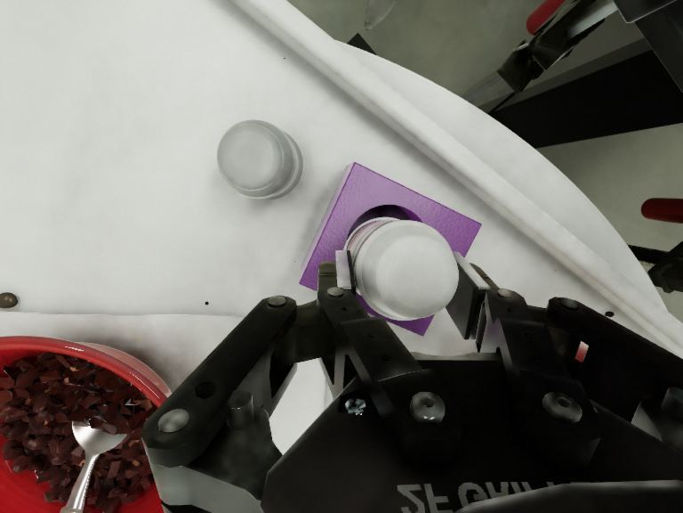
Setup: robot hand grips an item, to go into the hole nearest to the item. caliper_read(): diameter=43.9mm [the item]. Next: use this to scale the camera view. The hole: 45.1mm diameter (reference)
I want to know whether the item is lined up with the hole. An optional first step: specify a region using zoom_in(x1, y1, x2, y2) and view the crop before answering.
zoom_in(260, 160, 470, 370)
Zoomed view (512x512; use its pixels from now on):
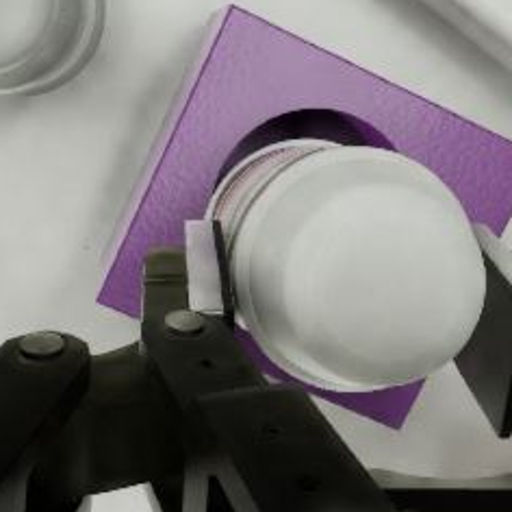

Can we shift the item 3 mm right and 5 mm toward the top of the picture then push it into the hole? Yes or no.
No. Swing the item's rear end 7° toward the bottom of the picture, pivoting on its leading end. Then make that move, and slide it straight in.
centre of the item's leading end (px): (303, 243)
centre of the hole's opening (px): (313, 212)
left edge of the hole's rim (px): (210, 213)
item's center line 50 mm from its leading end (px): (356, 270)
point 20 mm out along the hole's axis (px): (332, 229)
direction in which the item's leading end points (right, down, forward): [-0.05, -0.08, 1.00]
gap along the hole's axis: 7 mm
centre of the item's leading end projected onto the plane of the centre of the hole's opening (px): (298, 237)
